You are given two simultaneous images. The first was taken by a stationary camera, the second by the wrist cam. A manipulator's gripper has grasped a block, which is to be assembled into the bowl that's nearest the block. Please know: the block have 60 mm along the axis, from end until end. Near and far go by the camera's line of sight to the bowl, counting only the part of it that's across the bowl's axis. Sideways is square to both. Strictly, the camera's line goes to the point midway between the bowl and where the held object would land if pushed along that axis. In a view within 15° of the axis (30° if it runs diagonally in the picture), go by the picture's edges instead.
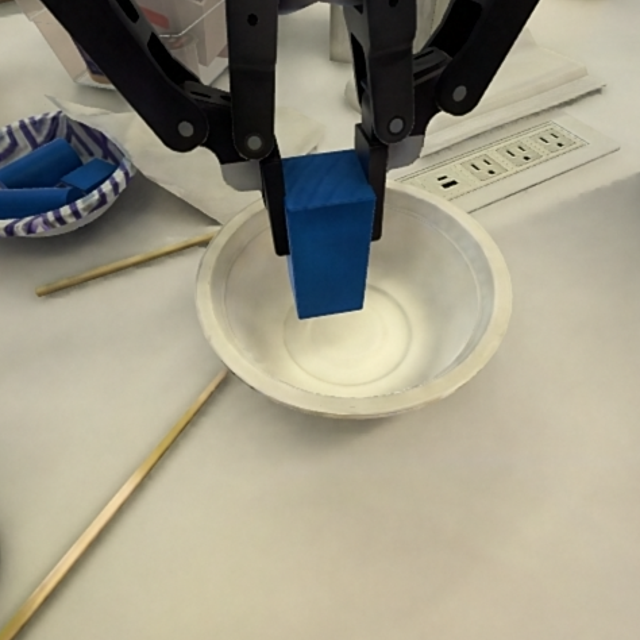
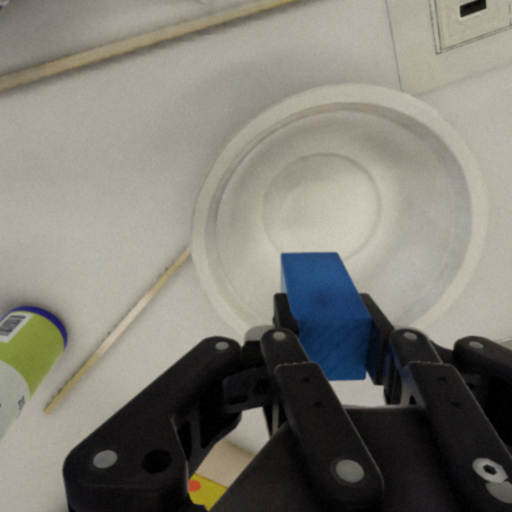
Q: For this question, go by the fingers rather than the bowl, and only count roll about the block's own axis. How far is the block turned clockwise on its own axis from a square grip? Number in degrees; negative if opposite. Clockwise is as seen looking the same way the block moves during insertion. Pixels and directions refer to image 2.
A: -0.8

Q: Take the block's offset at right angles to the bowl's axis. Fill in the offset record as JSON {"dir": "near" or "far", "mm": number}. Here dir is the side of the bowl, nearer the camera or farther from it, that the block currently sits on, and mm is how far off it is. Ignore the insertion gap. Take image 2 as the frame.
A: {"dir": "far", "mm": 8.5}

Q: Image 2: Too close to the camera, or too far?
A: Too far.

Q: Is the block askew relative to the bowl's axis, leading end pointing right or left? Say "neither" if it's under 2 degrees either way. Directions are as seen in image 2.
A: neither

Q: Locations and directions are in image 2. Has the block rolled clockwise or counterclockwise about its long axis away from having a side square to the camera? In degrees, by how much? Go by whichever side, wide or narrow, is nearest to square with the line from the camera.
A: 17.2 degrees clockwise

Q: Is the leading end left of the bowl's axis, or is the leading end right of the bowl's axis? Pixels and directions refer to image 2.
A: left
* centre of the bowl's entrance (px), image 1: [350, 270]
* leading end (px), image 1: [324, 290]
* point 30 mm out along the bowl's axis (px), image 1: [352, 224]
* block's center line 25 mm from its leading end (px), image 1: [324, 251]
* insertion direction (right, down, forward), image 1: [0.04, 0.56, 0.83]
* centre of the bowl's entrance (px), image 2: [338, 243]
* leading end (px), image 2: [308, 277]
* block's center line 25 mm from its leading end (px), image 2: [315, 302]
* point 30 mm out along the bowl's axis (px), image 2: [352, 269]
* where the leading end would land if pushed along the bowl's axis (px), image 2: [306, 271]
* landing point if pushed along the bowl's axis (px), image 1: [324, 300]
